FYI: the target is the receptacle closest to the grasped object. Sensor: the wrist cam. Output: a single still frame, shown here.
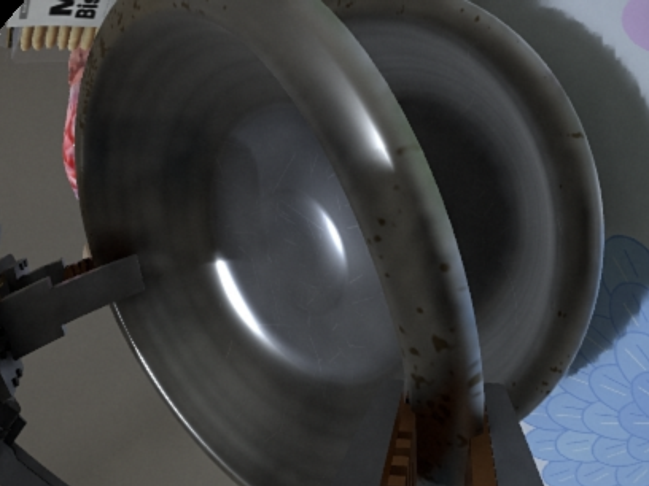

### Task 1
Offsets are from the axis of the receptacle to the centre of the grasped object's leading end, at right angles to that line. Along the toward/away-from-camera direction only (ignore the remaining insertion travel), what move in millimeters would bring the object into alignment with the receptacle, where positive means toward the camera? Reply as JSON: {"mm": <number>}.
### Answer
{"mm": 8.0}

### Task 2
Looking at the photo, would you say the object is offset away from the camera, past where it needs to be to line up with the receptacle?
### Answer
Yes

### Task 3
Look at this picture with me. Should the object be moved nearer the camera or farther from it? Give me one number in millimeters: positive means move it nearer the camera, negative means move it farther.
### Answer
+8.0 mm

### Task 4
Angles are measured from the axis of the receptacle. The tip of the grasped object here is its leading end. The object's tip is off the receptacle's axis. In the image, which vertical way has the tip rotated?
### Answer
Up

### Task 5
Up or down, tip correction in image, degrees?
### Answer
Down 4°

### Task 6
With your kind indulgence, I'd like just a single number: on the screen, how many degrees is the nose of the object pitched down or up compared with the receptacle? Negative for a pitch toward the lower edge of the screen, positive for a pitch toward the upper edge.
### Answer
+4°
